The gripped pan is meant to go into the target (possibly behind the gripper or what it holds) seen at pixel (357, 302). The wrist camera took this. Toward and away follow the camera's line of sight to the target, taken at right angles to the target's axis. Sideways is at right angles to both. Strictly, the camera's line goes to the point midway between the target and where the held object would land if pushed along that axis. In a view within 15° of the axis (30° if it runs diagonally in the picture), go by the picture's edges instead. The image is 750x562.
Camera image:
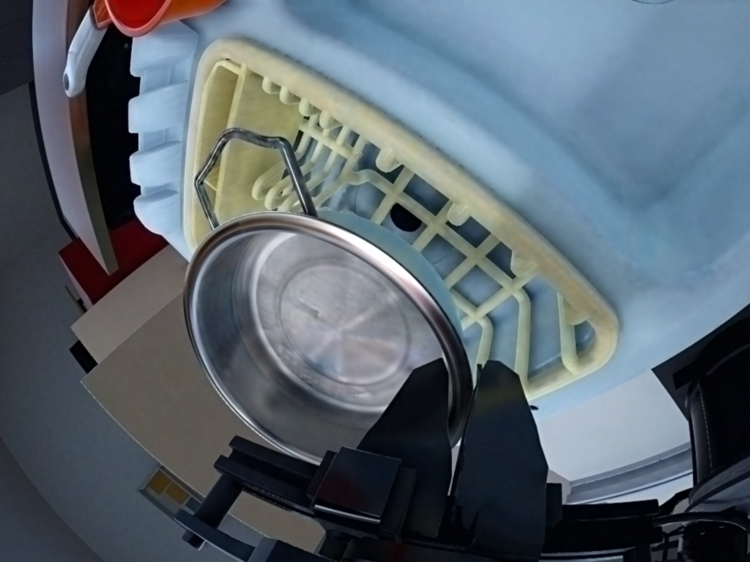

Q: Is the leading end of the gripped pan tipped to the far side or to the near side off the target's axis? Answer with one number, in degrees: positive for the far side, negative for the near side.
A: 15.1
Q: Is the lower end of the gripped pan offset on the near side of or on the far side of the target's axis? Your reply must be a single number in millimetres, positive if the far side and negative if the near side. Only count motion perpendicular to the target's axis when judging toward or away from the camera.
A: 0.5
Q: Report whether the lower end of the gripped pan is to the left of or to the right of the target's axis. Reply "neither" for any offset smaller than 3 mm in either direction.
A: neither
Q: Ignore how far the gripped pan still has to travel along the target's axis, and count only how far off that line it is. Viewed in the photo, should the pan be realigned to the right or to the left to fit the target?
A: Left
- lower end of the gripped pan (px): (340, 329)
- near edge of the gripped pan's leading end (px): (406, 242)
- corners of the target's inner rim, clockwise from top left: (247, 64), (613, 349), (422, 432), (211, 271)
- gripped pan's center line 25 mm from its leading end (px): (307, 370)
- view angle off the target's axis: 50.9 degrees
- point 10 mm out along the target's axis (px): (345, 319)
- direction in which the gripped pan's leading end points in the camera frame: [0.33, -0.40, 0.86]
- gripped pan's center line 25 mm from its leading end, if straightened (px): (302, 379)
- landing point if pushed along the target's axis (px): (358, 304)
